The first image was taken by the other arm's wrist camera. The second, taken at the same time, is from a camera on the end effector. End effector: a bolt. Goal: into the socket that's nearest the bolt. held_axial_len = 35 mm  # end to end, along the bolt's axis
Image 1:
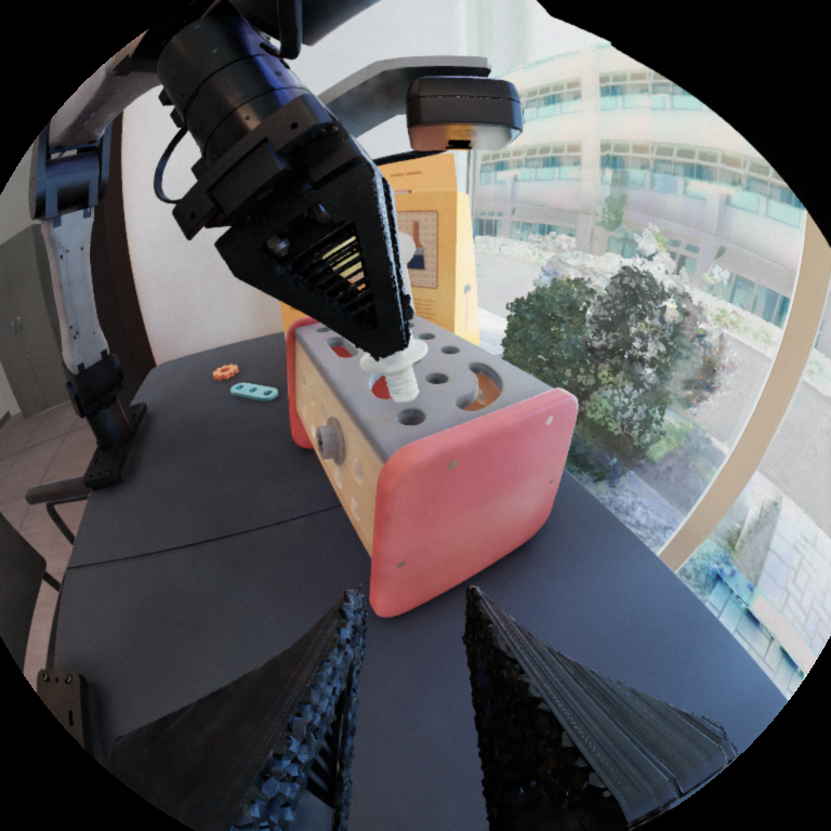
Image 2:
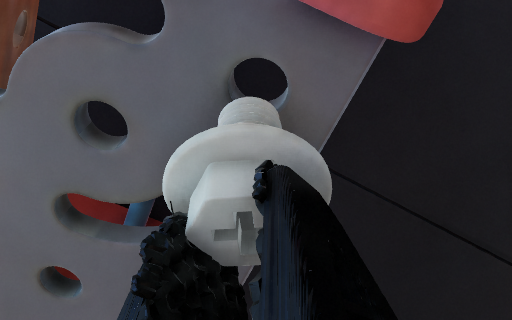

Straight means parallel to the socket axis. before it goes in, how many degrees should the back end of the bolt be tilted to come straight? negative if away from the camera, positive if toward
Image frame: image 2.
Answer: +10°
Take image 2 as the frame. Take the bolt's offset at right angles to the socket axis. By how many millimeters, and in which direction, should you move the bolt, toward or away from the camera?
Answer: 3.3 mm toward the camera
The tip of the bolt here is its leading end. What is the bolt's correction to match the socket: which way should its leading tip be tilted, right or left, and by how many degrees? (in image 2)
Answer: Right, 10 degrees
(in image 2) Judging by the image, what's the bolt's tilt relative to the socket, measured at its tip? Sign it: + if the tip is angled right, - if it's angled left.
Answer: -10°
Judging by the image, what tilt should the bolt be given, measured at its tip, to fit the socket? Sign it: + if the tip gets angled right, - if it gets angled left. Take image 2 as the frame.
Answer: 10°
